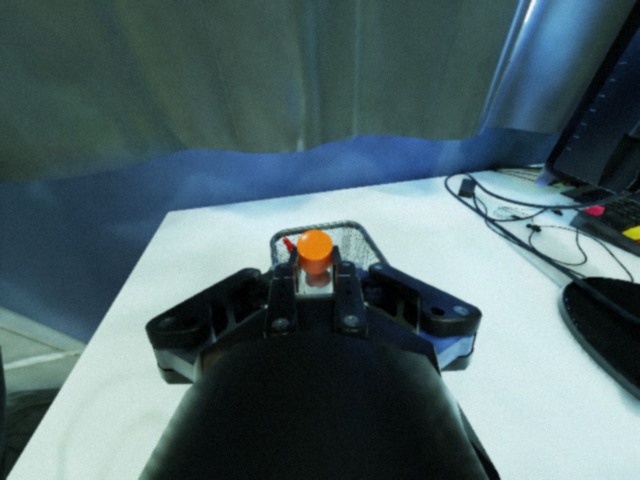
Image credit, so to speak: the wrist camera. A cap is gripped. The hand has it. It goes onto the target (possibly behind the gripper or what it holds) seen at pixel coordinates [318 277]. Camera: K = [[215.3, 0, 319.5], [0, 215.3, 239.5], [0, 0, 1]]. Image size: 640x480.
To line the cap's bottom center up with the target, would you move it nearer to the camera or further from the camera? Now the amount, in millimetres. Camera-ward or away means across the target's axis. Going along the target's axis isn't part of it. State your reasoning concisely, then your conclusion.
Bottom at (315, 259), target at (318, 277)
Gap along the axis ≈ 14.5 mm
Pushed straight on, it lands at (315, 271)
Its miss has a component of 6.1 px further from the camera
Scale that way ≈ 0.85 px/mm
Offset = 6.1 / 0.85 = 7.2 mm
Final answer: 7.2 mm nearer
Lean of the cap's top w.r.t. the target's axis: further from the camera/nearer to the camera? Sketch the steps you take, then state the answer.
If it were straight, the cap would be seen about 47° from end-on
It's seen about 26° from end-on
Its top leans 47 - 26 = 21° nearer to the camera, so its bottom points further from the camera
Final answer: nearer
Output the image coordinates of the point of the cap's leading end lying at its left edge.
(299, 259)
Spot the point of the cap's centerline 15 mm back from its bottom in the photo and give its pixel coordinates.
(315, 250)
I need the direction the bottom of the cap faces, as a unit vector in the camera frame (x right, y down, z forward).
[0.01, 0.52, 0.85]
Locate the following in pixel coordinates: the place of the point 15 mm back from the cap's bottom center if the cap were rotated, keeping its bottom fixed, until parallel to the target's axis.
(314, 245)
